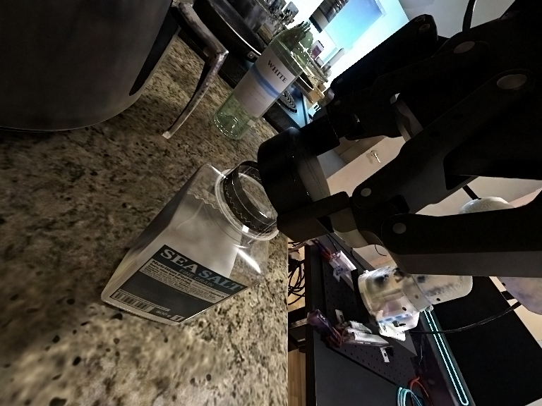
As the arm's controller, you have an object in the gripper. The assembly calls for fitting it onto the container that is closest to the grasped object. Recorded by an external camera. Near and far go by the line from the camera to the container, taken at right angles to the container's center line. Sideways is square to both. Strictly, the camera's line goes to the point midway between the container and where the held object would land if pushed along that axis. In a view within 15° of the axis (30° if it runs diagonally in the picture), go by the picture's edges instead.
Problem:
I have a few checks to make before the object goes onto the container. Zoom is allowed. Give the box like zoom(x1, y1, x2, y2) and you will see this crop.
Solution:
zoom(200, 130, 380, 310)
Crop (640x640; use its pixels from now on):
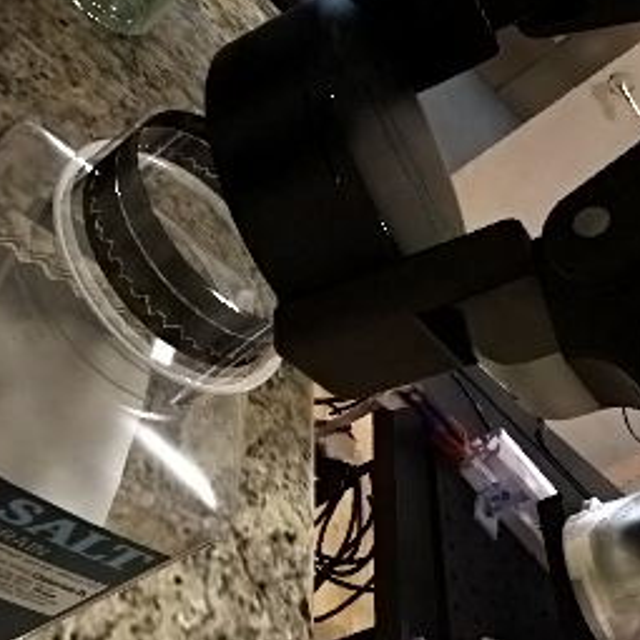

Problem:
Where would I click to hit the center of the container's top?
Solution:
(239, 212)

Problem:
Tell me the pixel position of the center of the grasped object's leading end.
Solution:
(299, 193)

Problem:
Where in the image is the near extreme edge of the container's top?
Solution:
(177, 259)

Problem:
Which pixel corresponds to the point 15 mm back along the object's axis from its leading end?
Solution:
(379, 159)

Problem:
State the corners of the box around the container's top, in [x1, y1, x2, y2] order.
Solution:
[131, 103, 331, 331]

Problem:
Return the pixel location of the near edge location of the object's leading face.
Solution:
(242, 244)

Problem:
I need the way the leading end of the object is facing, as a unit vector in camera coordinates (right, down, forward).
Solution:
[-0.83, 0.34, 0.45]

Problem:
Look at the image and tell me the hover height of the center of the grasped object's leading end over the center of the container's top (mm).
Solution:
12.7 mm

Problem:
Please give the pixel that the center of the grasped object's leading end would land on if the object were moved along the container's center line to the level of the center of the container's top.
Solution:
(247, 233)

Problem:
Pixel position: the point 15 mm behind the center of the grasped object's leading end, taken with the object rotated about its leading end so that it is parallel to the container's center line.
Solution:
(366, 140)

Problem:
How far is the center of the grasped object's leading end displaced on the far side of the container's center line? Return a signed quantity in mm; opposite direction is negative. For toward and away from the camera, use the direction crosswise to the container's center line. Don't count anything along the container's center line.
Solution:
-2.5

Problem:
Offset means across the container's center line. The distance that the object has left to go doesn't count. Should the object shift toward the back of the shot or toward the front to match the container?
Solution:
Toward the back

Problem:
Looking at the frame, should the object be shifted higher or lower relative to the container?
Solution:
Higher

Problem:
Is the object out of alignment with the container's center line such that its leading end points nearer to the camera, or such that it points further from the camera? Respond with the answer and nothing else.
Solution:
nearer

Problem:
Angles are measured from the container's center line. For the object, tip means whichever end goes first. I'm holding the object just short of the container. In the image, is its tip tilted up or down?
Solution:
Up

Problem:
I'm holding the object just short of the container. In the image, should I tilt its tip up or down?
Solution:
Down
